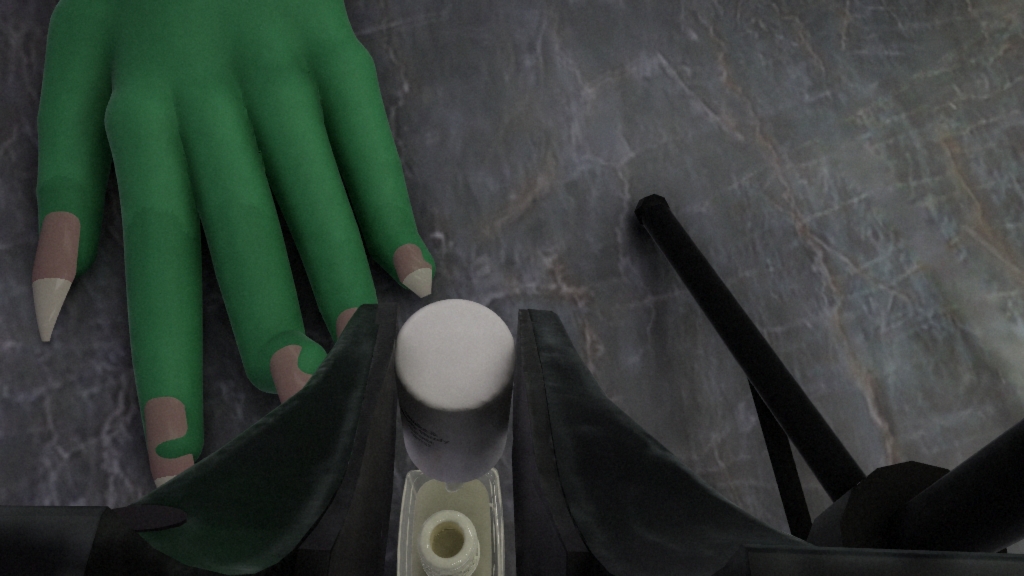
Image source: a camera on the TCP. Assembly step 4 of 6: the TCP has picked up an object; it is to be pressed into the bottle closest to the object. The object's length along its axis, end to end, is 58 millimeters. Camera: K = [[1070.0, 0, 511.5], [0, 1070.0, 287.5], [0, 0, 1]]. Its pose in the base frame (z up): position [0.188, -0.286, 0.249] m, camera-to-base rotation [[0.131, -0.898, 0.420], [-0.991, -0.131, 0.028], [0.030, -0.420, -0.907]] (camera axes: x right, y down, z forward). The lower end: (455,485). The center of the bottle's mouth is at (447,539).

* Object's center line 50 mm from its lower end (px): (455,376)
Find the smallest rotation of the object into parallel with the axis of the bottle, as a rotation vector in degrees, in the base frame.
[-1, -2, 0]
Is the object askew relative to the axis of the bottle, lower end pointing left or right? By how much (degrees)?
Left, 1°
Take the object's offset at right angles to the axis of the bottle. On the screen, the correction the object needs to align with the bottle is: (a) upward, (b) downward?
(b) downward
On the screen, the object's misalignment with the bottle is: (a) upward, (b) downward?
(a) upward
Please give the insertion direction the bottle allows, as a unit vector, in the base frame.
[0.00, 0.00, -1.00]
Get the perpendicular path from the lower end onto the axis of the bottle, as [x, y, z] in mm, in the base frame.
[-5.4, 1.2, 0.0]
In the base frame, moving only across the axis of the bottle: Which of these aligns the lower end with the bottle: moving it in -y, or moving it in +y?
+y
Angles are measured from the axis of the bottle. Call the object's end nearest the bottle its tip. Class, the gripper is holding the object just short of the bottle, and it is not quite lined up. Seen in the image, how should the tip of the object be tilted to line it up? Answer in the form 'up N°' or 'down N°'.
up 2°
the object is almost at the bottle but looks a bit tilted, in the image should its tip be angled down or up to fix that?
its tip should be angled up.
